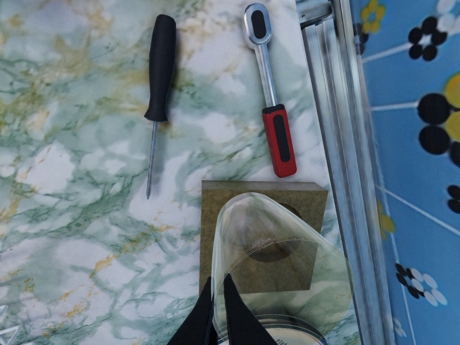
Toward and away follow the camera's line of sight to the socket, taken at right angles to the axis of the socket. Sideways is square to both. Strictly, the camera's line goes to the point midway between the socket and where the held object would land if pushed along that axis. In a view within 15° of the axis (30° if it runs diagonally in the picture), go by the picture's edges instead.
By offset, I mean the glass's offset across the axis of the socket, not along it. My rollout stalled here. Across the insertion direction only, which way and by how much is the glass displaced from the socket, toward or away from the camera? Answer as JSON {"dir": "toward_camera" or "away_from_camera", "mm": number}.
{"dir": "toward_camera", "mm": 24.9}
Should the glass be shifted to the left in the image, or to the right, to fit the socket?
It should be shifted to the right.
